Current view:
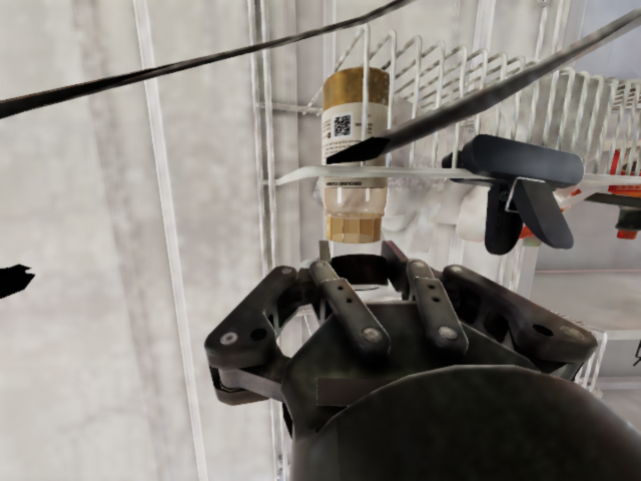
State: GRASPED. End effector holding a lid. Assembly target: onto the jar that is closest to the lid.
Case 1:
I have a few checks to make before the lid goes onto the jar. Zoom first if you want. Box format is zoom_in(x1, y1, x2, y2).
zoom_in(300, 200, 420, 320)
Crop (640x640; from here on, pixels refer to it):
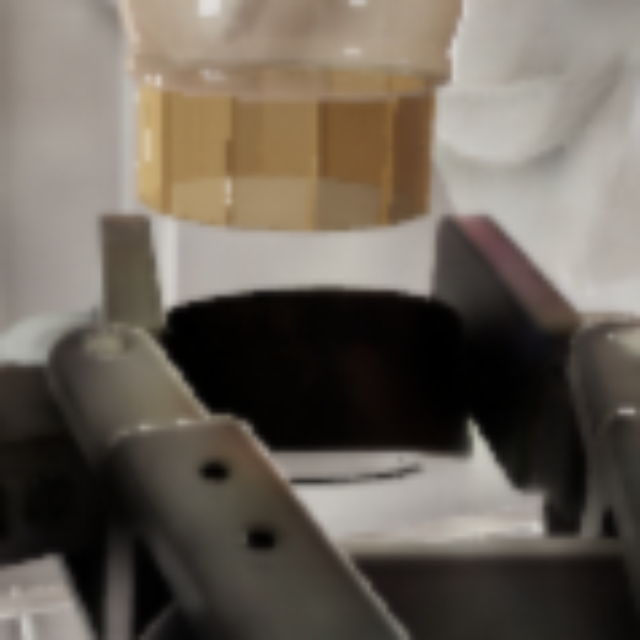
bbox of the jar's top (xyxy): [140, 175, 429, 232]
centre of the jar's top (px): [282, 200]
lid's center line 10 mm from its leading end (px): [300, 399]
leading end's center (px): [296, 328]
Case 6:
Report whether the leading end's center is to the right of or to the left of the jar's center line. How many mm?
2.4 mm right
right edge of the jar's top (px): [430, 205]
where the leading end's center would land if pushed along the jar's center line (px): [301, 196]
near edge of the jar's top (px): [280, 232]
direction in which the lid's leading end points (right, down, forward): [0.00, -0.95, 0.32]
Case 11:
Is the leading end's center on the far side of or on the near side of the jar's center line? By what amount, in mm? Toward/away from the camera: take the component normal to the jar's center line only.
Hard to tell from this view: probably between 6.0 mm to the near side and 10.0 mm to the far side. A closer look or another angle would help.
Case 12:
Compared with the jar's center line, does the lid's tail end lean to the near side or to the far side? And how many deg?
30° to the near side
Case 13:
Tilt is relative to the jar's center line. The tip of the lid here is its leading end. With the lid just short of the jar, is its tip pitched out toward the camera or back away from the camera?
Back away from the camera
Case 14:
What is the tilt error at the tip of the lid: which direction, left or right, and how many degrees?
Left, 5°
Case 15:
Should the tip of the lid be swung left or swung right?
It should be swung right.
